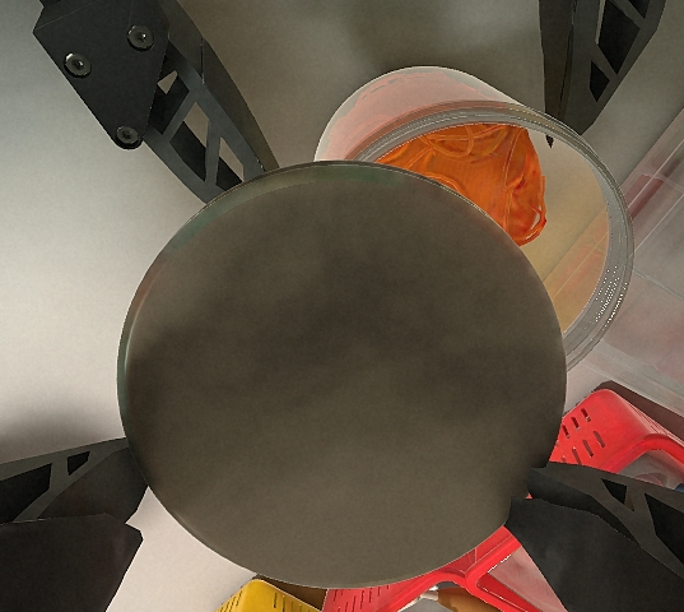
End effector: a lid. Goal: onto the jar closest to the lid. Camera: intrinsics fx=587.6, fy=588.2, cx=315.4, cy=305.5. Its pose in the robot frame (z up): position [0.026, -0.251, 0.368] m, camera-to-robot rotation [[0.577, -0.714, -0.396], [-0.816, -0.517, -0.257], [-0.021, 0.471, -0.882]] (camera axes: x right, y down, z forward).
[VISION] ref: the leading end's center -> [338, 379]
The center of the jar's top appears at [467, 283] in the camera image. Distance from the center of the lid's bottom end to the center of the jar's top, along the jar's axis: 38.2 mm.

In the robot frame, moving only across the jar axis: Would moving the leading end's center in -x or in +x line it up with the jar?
+x
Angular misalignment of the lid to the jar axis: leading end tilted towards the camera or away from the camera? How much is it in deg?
14° away
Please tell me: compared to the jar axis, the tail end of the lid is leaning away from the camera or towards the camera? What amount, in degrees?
14° towards
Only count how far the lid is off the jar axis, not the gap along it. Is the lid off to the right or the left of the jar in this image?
The left
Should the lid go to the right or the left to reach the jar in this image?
The right
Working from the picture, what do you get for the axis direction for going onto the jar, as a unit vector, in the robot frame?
[0.00, 0.00, -1.00]
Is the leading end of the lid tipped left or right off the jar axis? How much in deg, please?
4° left
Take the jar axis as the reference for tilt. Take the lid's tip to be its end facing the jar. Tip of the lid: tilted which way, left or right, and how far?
4° to the left
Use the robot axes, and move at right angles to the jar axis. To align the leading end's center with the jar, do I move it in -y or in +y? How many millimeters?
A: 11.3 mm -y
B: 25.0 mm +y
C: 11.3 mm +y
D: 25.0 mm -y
D
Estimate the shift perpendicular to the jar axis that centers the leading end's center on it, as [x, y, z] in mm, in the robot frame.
[21.0, -25.0, 0.0]
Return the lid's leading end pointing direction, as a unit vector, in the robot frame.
[-0.20, -0.15, -0.97]
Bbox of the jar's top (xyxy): [305, 114, 634, 412]
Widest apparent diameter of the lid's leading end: 427 px
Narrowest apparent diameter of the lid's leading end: 402 px
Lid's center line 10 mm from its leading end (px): [339, 399]
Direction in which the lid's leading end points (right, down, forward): [0.03, -0.24, 0.97]
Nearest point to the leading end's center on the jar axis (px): [507, 370]
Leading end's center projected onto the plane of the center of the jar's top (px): [336, 291]
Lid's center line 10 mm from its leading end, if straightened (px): [339, 411]
